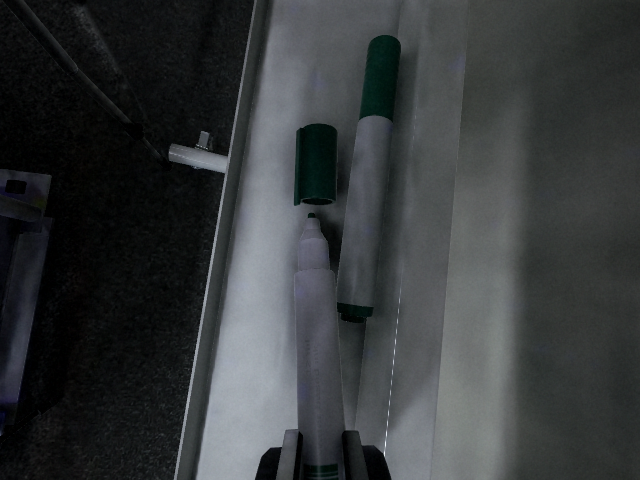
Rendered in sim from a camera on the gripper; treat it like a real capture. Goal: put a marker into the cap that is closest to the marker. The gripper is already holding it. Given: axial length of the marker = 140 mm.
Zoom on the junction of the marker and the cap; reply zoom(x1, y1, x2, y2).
zoom(260, 190, 360, 290)
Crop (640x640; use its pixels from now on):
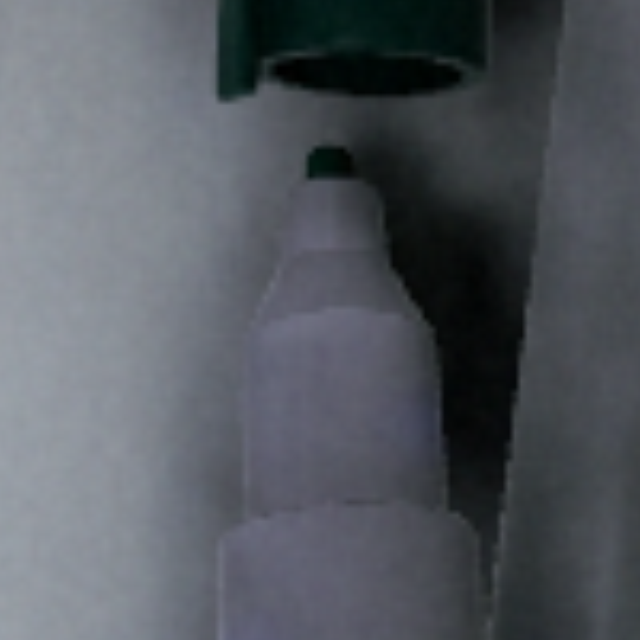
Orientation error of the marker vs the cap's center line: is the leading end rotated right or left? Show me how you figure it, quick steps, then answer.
Leading end at (328, 148)
30 mm back along its center line: (347, 540)
If it were straight, that would be at (315, 559)
The difference has a component of 31.6 px right
At about 14.34 px/mm, that's 31.6 / 14.34 = 2.2 mm
Its tail end leans asin(2.2 / 30) = 4° that way, so its leading end points left
=> Left
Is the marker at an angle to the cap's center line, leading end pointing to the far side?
Yes
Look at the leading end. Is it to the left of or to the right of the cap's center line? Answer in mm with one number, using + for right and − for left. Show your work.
Leading end at (328, 148), cap at (367, 74)
Gap along the axis ≈ 4.7 mm
Pushed straight in, it lands at (330, 85)
Its miss has a component of 36.3 px left
Scale that way ≈ 13.79 px/mm
Offset = 36.3 / 13.79 = 2.6 mm
=> -2.6
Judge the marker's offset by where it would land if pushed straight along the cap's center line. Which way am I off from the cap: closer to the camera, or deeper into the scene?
Deeper into the scene.
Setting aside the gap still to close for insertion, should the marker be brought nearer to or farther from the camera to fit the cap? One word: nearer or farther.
nearer
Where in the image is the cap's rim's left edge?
(269, 71)
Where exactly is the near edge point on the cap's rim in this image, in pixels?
(369, 53)
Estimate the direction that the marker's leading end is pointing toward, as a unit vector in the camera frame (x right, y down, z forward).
[-0.05, -0.91, 0.40]
